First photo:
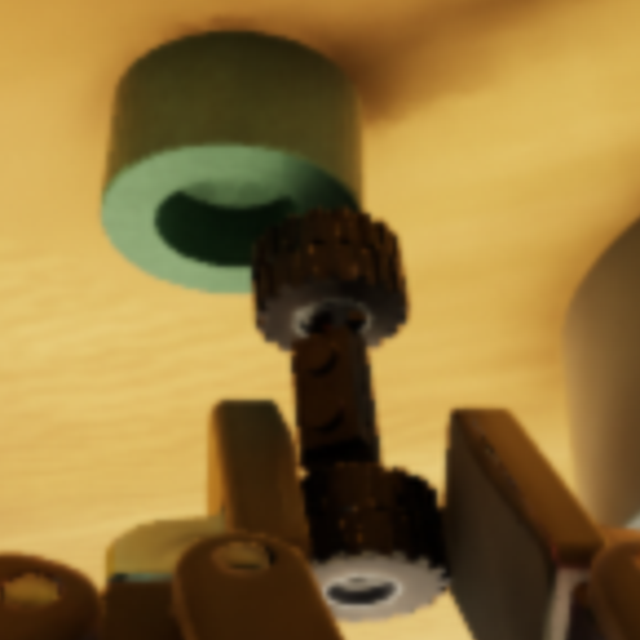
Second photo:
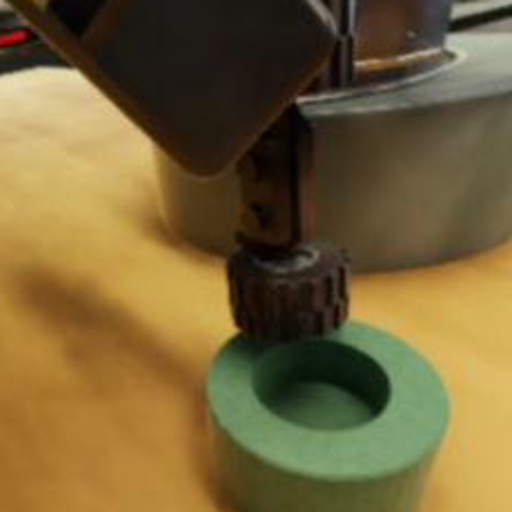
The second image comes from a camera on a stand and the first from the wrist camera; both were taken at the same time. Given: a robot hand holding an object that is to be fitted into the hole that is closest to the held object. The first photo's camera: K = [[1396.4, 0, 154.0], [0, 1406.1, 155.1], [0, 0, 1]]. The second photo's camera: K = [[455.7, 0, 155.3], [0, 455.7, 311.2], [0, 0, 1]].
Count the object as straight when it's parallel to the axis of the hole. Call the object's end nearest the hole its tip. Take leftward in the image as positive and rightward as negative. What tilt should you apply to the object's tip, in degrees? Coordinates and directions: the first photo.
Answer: -5°
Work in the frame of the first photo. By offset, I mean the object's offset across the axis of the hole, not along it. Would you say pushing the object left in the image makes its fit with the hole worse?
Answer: No
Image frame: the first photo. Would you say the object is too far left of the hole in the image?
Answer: No
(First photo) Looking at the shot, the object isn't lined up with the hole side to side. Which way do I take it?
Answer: Left
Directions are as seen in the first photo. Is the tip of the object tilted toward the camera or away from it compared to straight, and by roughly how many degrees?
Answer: Away from the camera, 2°
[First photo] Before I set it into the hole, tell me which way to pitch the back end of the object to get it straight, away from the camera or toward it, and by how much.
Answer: Away from the camera by 2°
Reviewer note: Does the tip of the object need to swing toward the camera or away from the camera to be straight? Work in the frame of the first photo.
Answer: The tip needs to swing 2° toward the camera.
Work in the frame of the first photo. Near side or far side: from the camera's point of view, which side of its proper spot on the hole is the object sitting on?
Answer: Near side
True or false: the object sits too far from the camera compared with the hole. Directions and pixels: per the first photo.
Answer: False
